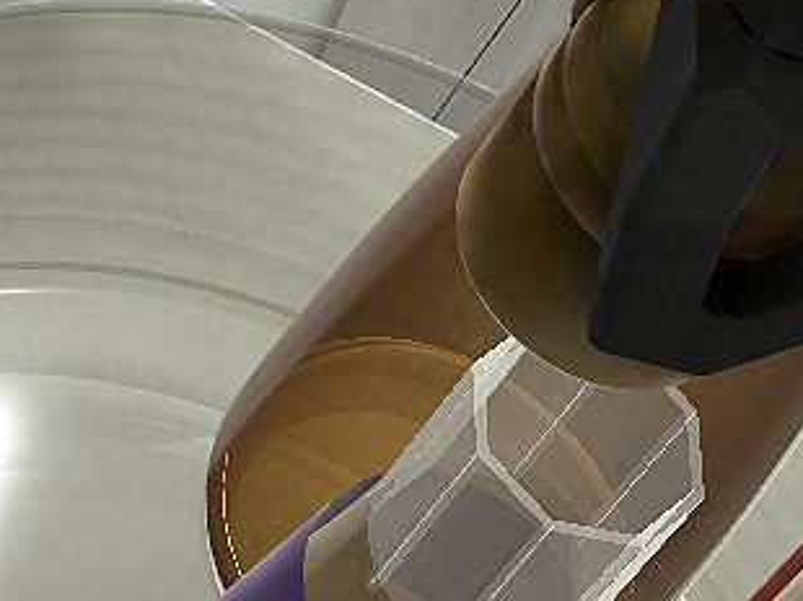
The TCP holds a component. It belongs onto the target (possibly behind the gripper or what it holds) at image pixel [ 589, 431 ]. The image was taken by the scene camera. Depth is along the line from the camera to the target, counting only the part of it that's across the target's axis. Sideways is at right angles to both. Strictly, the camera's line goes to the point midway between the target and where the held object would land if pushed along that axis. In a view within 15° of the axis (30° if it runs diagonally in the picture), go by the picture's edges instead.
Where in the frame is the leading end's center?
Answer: (597, 256)
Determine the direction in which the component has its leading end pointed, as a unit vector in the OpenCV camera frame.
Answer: [-0.41, 0.46, 0.79]
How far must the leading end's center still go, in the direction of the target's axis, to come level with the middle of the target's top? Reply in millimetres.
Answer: 7.9 mm
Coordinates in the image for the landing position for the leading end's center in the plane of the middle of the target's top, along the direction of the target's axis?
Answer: (566, 294)
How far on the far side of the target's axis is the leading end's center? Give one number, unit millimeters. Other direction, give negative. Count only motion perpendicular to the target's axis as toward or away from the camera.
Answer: 12.9
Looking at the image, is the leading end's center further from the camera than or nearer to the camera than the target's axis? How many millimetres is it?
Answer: 12.9 mm further
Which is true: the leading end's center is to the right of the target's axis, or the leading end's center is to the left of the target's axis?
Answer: Left
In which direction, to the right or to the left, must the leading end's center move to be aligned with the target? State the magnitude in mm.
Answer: 11.2 mm right
